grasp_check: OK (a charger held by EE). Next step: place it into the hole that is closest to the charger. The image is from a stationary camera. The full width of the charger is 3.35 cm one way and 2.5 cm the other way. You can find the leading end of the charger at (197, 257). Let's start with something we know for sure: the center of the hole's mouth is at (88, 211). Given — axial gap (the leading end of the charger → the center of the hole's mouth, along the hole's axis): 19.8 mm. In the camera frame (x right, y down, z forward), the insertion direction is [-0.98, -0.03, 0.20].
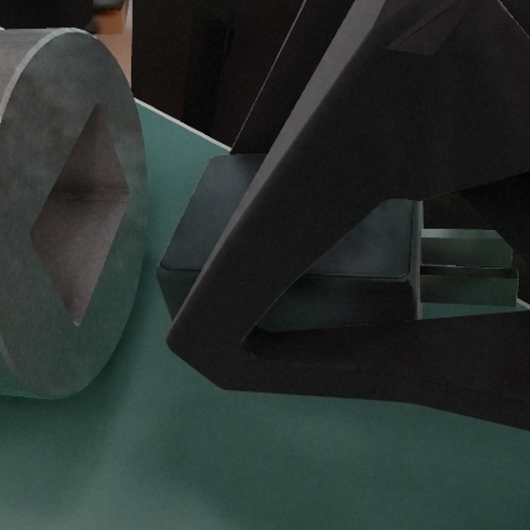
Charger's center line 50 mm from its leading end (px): (483, 266)
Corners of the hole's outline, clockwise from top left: (98, 98), (130, 194), (77, 330), (27, 236)
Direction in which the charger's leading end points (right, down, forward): [-0.95, 0.00, 0.30]
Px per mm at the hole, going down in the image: 5.4
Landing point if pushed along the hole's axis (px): (98, 252)
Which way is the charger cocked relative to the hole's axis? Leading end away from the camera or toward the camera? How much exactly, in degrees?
Away, 6°
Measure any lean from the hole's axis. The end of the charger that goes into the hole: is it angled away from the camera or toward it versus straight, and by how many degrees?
Away from the camera, 6°
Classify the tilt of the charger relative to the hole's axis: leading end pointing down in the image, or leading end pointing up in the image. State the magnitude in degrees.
Down, 1°
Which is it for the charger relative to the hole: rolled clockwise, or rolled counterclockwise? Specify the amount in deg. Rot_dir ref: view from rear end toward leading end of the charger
Clockwise, 8°
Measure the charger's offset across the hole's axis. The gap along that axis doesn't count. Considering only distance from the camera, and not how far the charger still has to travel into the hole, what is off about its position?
It is too far from the camera
